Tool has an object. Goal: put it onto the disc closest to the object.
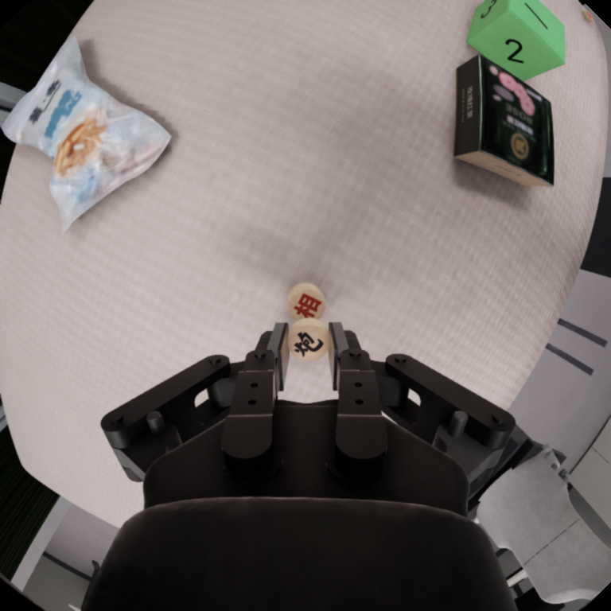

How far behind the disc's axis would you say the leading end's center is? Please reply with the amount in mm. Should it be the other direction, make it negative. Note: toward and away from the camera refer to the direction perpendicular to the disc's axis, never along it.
12.7

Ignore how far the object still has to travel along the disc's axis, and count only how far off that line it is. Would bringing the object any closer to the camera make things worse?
No

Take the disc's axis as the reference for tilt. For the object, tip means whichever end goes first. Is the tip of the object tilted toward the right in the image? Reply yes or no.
yes

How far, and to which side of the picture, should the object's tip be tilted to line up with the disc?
5.7° to the left

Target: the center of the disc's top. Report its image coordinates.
[307, 307]

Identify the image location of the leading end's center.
[309, 335]

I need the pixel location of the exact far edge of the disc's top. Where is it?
[311, 324]

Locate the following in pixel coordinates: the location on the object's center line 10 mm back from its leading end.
[308, 343]

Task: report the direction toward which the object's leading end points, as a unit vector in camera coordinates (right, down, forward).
[0.02, -0.30, 0.95]

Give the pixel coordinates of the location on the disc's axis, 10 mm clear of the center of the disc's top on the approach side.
[308, 312]

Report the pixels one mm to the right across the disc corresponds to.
1.6

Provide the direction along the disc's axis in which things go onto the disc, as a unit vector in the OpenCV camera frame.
[-0.08, -0.28, 0.96]

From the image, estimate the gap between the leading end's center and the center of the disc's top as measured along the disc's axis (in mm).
14.5 mm

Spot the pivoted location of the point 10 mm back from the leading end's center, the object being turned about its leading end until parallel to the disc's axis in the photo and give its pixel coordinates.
[310, 342]

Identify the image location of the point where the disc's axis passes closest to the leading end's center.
[309, 314]

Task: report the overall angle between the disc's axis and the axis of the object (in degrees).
5.8 degrees
